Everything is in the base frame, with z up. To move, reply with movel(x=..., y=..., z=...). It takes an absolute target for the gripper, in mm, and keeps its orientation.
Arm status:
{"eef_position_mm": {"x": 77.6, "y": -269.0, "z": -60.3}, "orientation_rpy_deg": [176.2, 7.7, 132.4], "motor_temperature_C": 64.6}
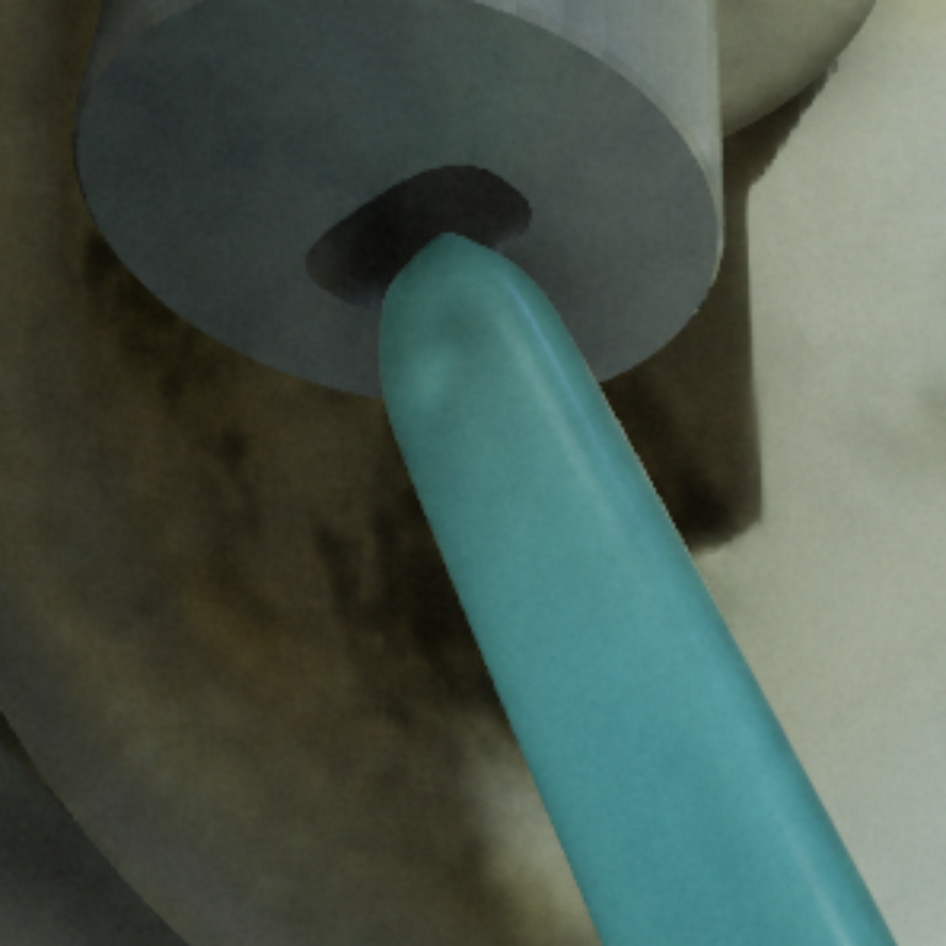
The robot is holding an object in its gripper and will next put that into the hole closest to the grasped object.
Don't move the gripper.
movel(x=77.6, y=-269.0, z=-60.3)
